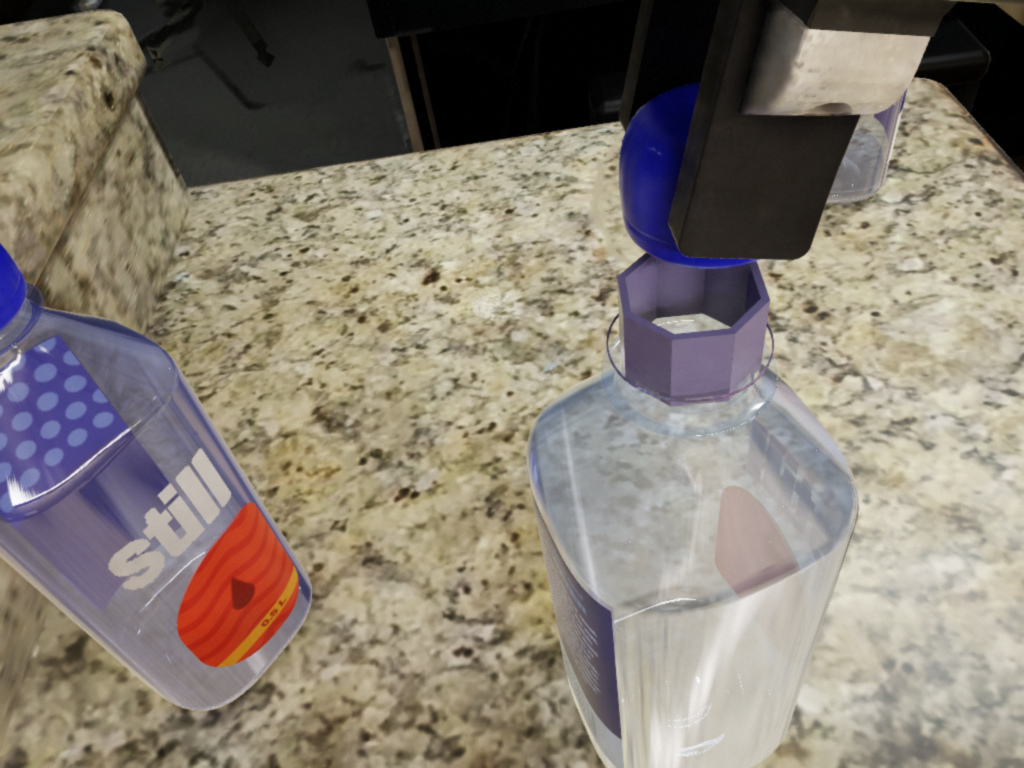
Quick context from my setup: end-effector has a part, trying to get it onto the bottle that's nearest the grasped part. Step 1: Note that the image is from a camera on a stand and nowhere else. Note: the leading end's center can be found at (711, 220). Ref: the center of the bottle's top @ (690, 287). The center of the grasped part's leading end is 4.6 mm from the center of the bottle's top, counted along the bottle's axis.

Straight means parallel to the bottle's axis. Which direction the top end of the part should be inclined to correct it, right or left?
It should be inclined to the right.
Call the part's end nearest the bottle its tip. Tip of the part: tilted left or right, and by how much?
Right by 1.8°
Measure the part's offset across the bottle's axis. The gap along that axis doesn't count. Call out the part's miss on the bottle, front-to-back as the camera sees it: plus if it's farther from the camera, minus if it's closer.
+13.2 mm
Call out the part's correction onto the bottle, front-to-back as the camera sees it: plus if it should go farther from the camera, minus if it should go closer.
-13.2 mm
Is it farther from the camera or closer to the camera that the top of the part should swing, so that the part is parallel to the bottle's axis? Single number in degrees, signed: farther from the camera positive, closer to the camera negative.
-3.1
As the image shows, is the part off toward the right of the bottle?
Yes
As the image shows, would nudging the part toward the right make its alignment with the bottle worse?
Yes
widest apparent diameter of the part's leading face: 178 px
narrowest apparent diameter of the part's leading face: 97 px
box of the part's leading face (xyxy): [624, 175, 802, 272]
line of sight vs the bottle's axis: 49.0°
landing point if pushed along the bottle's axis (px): (710, 240)
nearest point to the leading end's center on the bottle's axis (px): (691, 267)
